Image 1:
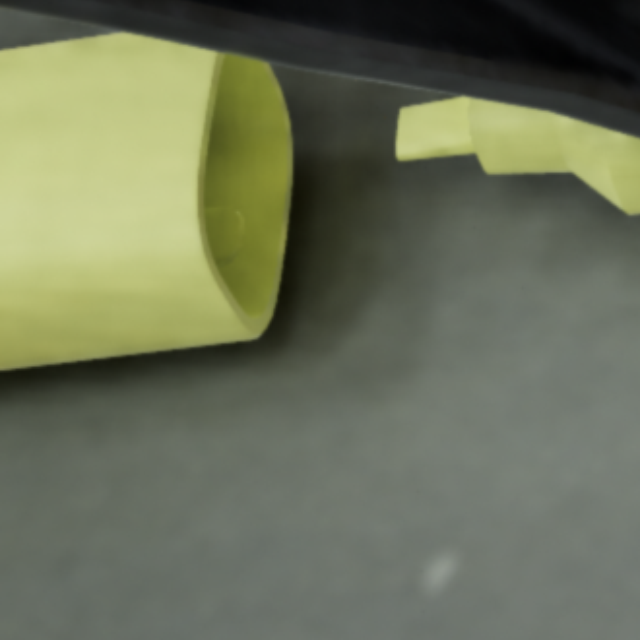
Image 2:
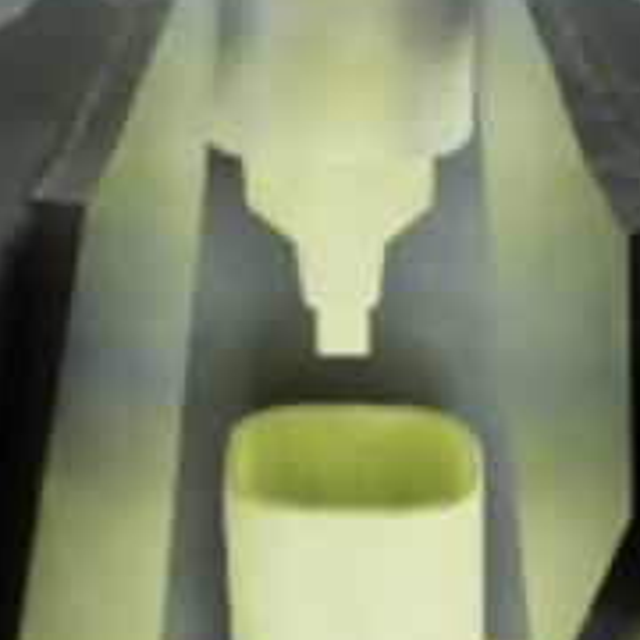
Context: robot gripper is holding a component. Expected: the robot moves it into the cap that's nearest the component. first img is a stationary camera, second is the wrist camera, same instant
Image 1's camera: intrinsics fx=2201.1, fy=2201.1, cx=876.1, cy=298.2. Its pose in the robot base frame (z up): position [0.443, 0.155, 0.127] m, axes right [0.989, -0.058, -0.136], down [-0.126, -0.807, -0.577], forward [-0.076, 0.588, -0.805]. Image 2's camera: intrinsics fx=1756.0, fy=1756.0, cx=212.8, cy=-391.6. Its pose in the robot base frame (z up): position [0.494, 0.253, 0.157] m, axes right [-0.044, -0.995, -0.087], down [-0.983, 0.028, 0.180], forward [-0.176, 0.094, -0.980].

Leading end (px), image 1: (400, 134)
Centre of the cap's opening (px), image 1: (247, 175)
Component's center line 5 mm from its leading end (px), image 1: (468, 124)
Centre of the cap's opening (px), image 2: (352, 456)
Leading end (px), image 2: (342, 351)
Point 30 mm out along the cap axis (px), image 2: (341, 156)
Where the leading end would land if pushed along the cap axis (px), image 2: (346, 468)
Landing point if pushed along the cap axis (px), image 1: (240, 156)

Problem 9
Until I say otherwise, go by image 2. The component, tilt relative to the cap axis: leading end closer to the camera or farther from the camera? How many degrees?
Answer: 1 degree farther
